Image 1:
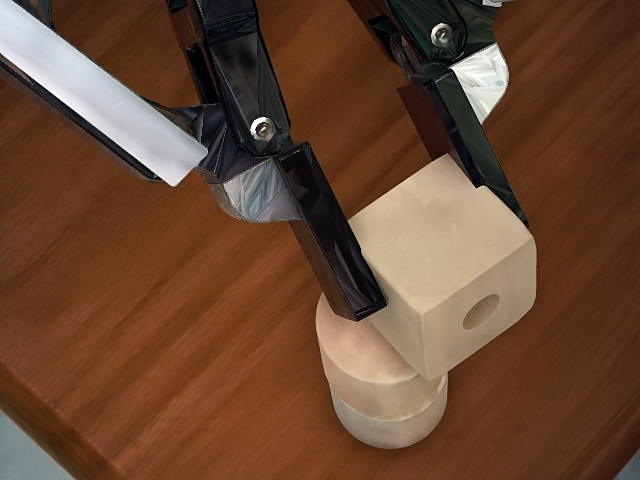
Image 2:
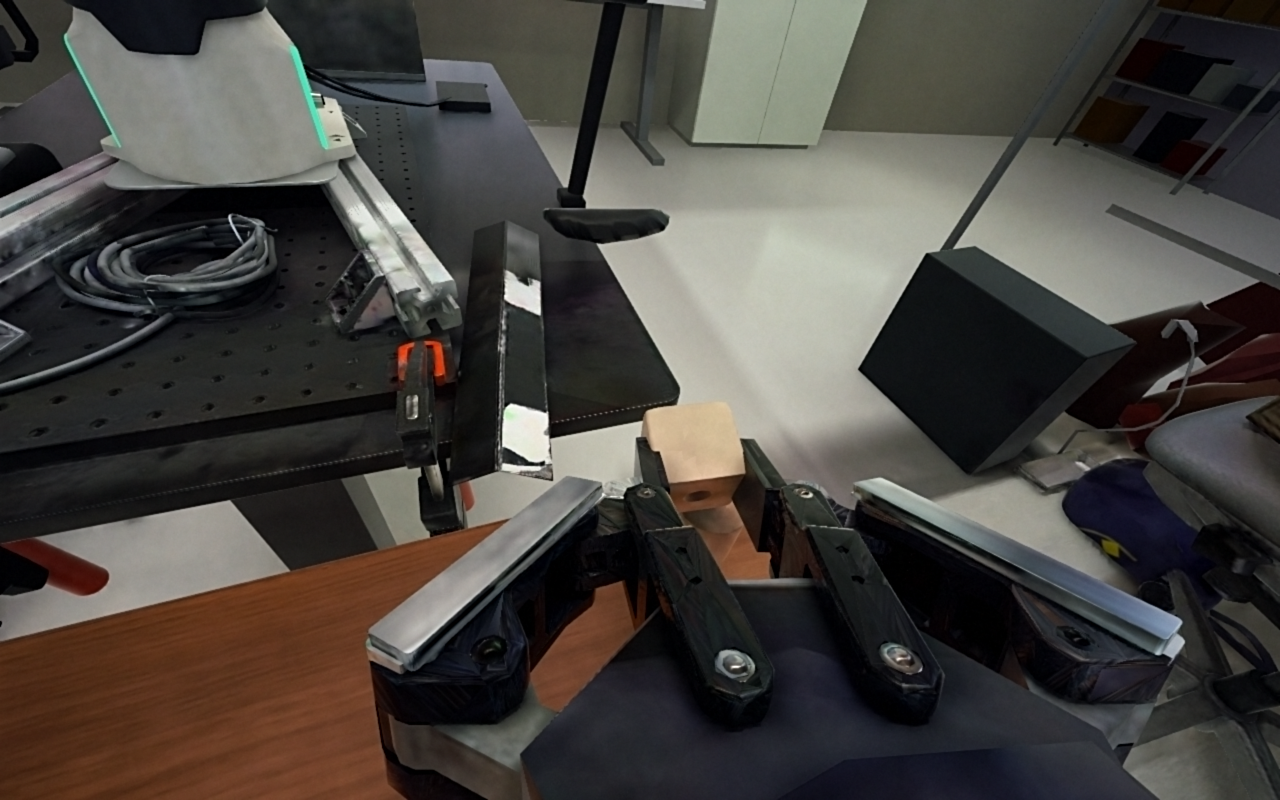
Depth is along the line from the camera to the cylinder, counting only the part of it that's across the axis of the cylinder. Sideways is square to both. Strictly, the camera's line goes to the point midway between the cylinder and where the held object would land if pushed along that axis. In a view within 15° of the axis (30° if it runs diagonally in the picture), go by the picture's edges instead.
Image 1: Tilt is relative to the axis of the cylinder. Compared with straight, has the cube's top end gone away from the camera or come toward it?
Away
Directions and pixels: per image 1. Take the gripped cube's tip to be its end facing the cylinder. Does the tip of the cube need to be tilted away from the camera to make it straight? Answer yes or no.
yes
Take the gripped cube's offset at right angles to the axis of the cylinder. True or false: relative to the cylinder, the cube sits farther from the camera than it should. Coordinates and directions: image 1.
True
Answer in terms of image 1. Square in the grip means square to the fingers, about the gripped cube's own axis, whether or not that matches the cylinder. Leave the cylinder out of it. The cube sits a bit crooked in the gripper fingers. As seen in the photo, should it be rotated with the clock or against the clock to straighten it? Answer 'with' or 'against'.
with
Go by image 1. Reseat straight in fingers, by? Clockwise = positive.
+7°
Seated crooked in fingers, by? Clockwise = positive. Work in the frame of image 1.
-7°
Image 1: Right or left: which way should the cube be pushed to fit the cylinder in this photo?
It should be pushed to the left.
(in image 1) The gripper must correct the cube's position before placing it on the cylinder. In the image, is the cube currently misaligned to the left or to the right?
To the right
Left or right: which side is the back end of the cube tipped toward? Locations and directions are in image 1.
Left
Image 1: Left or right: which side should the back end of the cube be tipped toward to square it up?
Right
